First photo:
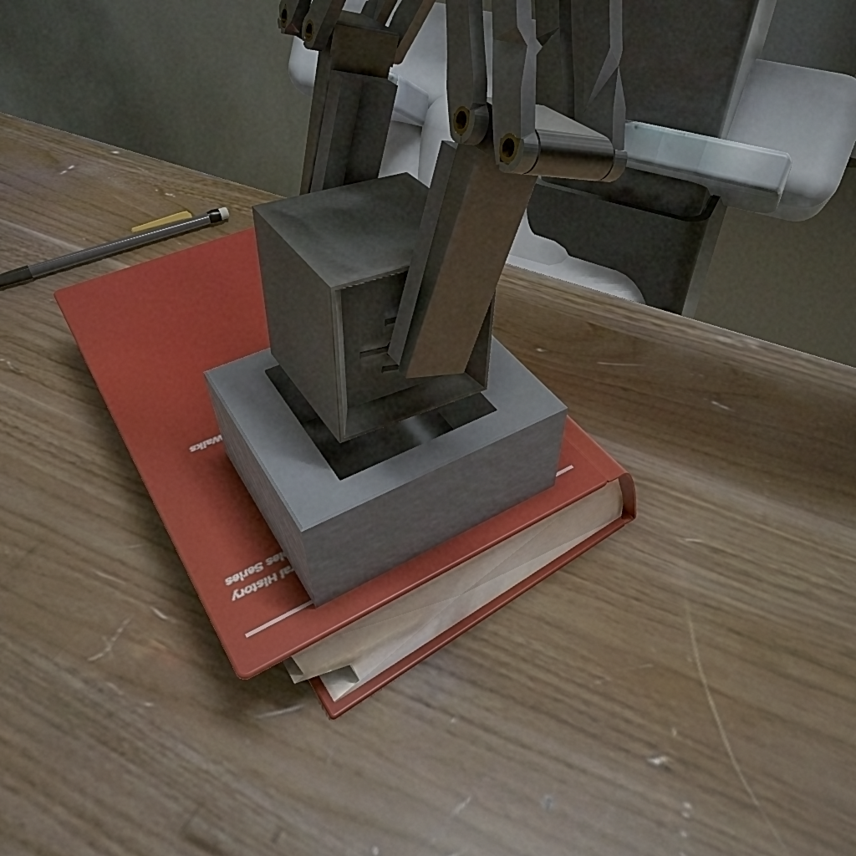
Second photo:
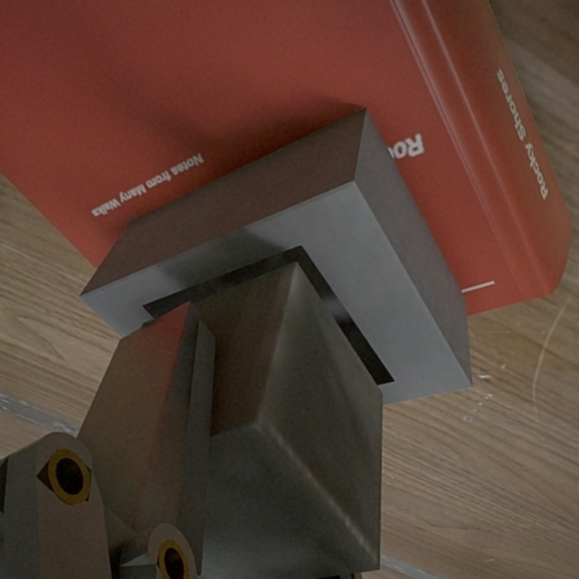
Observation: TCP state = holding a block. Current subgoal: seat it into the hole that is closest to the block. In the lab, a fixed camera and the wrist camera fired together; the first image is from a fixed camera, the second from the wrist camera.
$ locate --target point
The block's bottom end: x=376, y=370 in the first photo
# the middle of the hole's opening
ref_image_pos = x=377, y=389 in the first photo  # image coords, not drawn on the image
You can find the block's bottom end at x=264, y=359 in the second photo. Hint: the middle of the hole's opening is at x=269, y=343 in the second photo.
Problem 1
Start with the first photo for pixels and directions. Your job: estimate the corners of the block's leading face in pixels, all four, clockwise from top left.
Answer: x=270, y=352, x=405, y=312, x=487, y=389, x=340, y=443
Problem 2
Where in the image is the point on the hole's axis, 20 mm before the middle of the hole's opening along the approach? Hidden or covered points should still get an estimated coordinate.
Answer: x=374, y=345
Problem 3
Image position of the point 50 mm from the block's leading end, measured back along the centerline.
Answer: x=373, y=235
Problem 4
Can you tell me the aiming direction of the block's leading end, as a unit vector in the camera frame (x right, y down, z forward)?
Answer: [-0.02, 0.76, 0.65]
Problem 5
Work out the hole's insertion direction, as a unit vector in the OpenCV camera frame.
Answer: [0.00, 0.69, 0.72]
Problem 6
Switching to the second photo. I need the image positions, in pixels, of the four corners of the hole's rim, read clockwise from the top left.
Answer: x=141, y=305, x=301, y=244, x=395, y=381, x=246, y=414
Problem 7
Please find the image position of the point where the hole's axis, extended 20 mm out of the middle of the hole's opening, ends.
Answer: x=255, y=394
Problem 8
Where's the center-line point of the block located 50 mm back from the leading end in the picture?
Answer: x=224, y=507
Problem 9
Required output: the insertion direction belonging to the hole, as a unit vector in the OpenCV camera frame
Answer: [0.17, -0.66, 0.73]
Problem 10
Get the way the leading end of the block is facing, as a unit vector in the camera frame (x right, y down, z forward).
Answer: [0.15, -0.59, 0.79]
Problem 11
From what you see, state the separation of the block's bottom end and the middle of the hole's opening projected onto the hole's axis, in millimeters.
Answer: 8 mm
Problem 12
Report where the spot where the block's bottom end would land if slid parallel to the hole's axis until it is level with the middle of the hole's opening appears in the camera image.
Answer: x=269, y=340
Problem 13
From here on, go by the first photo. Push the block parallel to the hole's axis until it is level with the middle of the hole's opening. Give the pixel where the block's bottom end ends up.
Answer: x=377, y=387
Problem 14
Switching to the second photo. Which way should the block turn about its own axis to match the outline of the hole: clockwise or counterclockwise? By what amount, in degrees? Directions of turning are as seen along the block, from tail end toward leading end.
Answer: 0°
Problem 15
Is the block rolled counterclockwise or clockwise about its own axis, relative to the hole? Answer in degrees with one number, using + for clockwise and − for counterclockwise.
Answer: 0
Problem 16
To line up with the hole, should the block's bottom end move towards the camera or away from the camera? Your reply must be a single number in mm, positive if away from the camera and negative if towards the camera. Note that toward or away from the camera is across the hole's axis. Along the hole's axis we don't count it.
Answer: 1
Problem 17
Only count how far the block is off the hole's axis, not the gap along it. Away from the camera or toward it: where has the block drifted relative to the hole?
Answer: Toward it
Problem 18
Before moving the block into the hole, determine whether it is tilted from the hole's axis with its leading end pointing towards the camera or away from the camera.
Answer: away
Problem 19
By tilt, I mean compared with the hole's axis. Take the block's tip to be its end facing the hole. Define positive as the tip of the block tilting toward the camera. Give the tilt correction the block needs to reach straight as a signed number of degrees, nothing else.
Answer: 6
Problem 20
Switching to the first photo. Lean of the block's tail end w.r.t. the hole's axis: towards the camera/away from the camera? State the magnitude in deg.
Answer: away, 5°
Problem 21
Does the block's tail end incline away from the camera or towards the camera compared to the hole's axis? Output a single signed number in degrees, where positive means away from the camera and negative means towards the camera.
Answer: 5
